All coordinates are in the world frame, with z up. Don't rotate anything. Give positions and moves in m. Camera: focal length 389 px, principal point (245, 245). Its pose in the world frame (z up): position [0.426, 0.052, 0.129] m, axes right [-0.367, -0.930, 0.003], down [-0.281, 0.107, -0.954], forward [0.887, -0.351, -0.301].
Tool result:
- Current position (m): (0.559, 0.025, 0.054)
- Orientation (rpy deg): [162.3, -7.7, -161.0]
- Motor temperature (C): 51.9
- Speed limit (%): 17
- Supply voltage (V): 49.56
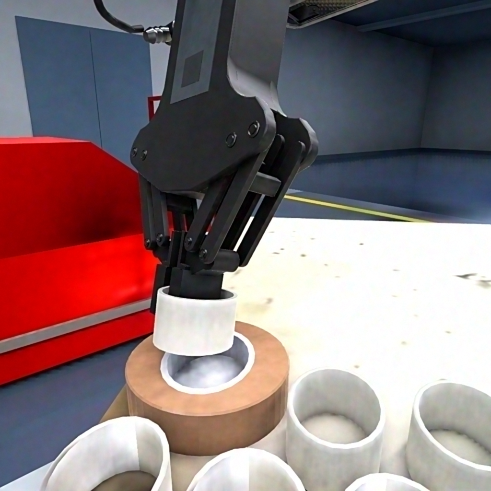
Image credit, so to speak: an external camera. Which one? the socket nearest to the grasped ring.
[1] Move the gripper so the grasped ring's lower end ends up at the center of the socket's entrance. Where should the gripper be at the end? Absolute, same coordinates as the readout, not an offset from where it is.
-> (0.555, 0.021, 0.049)
